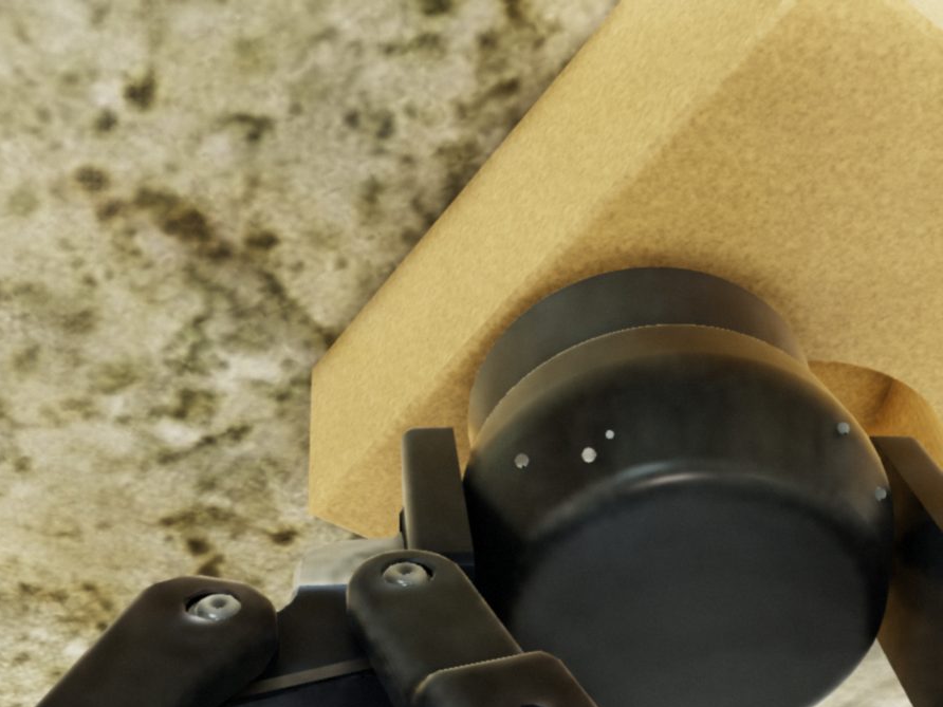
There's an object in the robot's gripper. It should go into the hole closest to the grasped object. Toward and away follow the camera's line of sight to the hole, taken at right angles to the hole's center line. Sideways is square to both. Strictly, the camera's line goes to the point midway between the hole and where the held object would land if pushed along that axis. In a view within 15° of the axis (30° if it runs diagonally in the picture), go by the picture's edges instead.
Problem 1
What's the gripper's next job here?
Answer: Swing the object's rear end 9° away from the viewer, pivoting on its leading end. Shift the object 15 mm to the right and 34 mm away from the viewer. Then slide it straight in.

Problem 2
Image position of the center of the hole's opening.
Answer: [765, 494]

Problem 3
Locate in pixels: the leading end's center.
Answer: [637, 415]

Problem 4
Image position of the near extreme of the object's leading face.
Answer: [591, 274]

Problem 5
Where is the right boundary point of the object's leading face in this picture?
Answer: [808, 367]

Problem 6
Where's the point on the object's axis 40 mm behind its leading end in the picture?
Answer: [685, 614]

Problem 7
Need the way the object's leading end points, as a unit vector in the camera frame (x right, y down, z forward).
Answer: [0.02, -0.56, 0.83]

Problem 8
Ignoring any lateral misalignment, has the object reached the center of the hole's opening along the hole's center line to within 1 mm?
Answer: No

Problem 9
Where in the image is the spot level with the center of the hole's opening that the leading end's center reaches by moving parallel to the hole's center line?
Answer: [627, 373]
